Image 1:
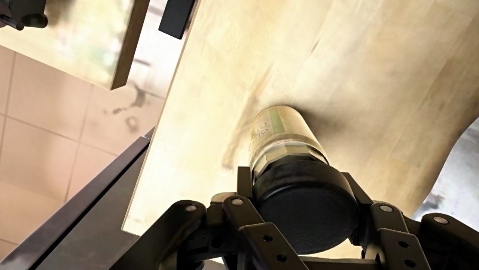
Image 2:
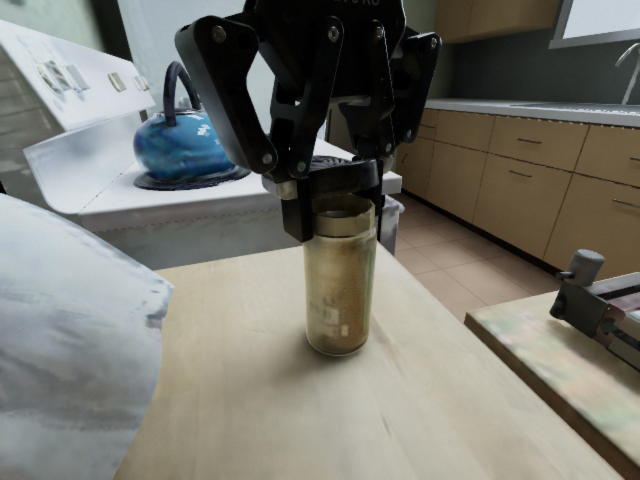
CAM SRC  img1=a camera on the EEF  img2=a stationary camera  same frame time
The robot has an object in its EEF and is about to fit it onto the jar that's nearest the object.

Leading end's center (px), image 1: (299, 198)
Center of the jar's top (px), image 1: (294, 190)
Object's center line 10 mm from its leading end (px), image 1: (302, 214)
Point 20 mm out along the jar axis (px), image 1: (301, 212)
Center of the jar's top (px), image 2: (339, 204)
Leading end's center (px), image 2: (337, 192)
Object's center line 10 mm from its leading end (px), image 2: (335, 175)
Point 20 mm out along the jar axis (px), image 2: (339, 171)
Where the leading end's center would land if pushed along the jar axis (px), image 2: (337, 204)
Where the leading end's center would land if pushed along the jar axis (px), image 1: (296, 190)
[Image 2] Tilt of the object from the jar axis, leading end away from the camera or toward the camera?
Toward
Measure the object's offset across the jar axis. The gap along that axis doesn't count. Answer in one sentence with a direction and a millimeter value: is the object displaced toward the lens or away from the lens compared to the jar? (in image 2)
It is displaced 0.8 mm toward the lens.
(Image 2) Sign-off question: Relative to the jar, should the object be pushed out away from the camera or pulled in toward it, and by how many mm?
Out away from the camera, 0.8 mm
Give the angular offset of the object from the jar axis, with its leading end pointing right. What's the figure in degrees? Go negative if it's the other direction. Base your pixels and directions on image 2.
+10
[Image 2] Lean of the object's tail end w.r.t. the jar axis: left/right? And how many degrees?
10° left
